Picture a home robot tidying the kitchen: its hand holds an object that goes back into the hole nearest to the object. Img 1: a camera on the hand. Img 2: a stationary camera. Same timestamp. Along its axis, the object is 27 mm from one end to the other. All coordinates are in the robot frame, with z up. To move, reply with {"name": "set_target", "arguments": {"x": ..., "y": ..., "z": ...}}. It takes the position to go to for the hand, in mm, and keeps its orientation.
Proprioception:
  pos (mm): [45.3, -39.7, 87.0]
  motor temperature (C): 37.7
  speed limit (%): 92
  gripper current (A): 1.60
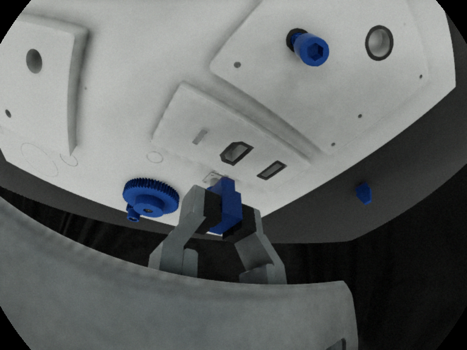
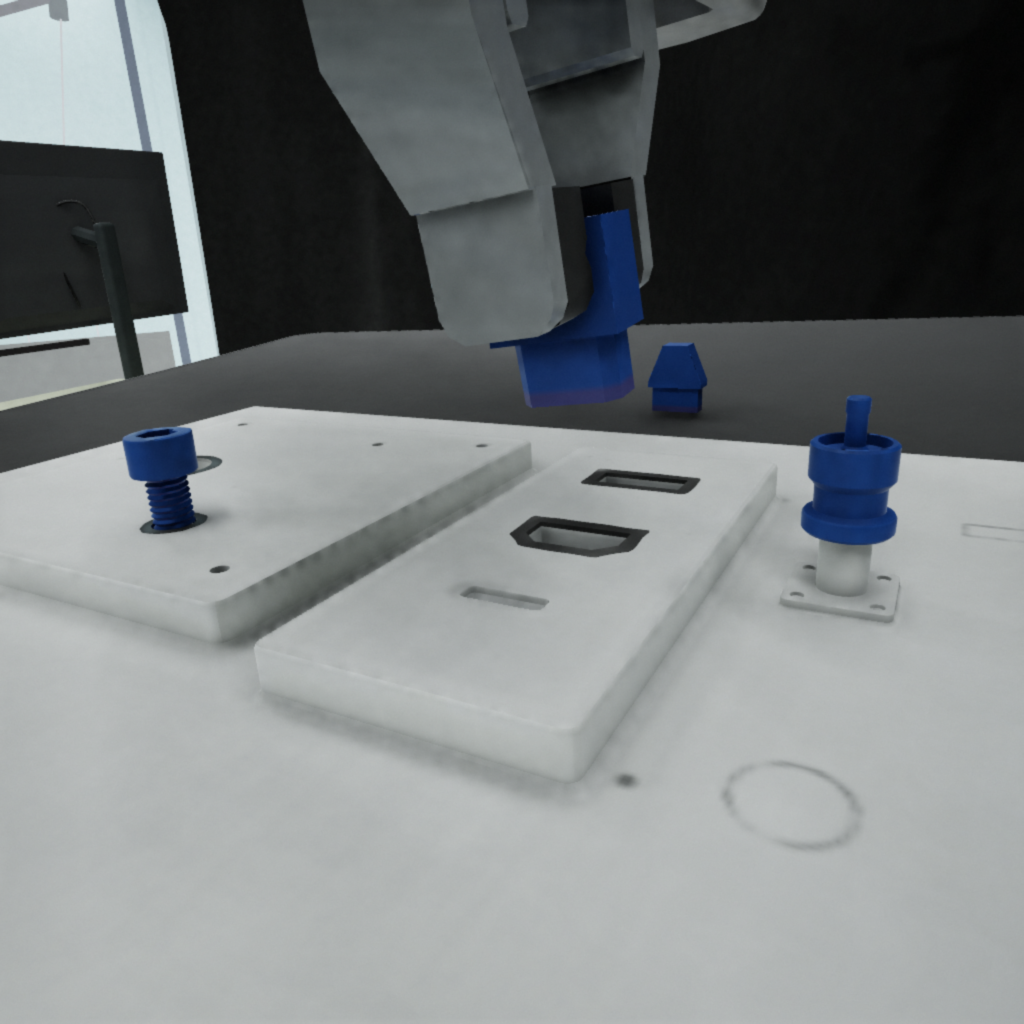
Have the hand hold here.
{"name": "set_target", "arguments": {"x": 45.3, "y": -39.7, "z": 87.0}}
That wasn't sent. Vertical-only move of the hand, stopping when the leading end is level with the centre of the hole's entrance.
{"name": "set_target", "arguments": {"x": 45.3, "y": -39.7, "z": 59.8}}
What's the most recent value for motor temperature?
37.7 C
